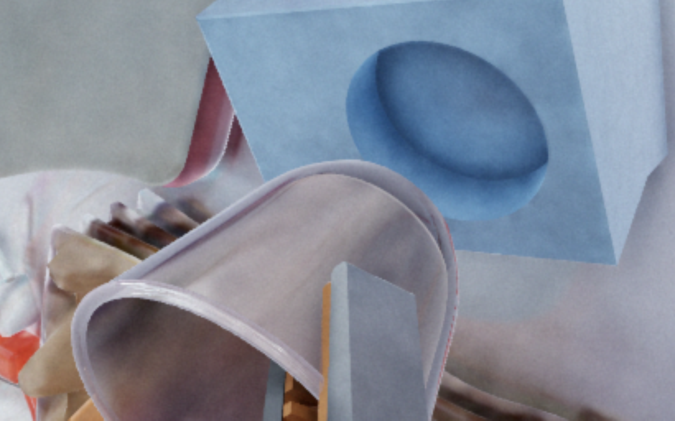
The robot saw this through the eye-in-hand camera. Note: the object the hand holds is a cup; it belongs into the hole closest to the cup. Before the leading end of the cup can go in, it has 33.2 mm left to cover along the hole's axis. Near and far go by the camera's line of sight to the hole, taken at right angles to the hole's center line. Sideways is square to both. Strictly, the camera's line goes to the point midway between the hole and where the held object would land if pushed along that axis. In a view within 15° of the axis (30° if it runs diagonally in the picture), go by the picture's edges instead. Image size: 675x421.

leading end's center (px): (377, 227)
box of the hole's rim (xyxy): [346, 41, 548, 220]
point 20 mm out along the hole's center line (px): (410, 182)
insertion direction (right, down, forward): [0.46, -0.52, 0.72]
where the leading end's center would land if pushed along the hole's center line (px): (432, 147)

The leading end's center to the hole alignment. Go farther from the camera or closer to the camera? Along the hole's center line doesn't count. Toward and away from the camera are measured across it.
closer

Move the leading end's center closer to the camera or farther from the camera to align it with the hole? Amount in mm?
closer, 5.2 mm

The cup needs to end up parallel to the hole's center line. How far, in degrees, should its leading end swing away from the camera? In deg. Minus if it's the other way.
0
